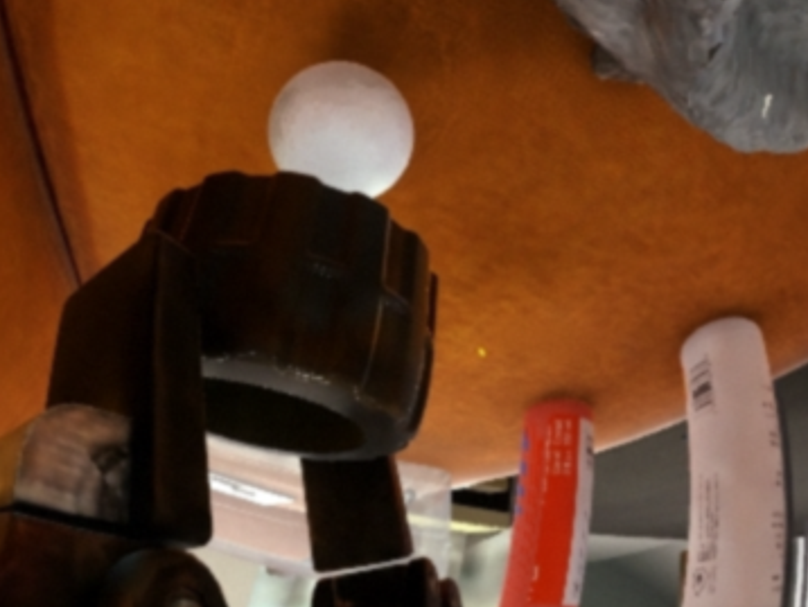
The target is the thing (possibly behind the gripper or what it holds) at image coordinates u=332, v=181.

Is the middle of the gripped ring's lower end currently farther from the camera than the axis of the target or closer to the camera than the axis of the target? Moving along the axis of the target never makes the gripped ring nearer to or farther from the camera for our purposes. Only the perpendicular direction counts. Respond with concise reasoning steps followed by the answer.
Leading end at (287, 275), target at (332, 181)
Gap along the axis ≈ 25.4 mm
Pushed straight on, it lands at (306, 188)
Its miss has a component of 12.5 px farther from the camera
Scale that way ≈ 2.94 px/mm
Offset = 12.5 / 2.94 = 4.3 mm
Final answer: farther

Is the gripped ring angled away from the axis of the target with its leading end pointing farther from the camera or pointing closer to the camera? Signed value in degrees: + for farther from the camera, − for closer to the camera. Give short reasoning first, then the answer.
Leading end at (287, 275)
30 mm back along its center line: (255, 413)
If it were straight, that would be at (254, 412)
The difference has a component of 0.1 px farther from the camera
At about 1.49 px/mm, that's 0.1 / 1.49 = 0.1 mm
Its tail end leans asin(0.1 / 30) = 0° that way
Final answer: 0
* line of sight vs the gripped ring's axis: 57°
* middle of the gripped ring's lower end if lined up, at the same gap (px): (316, 270)
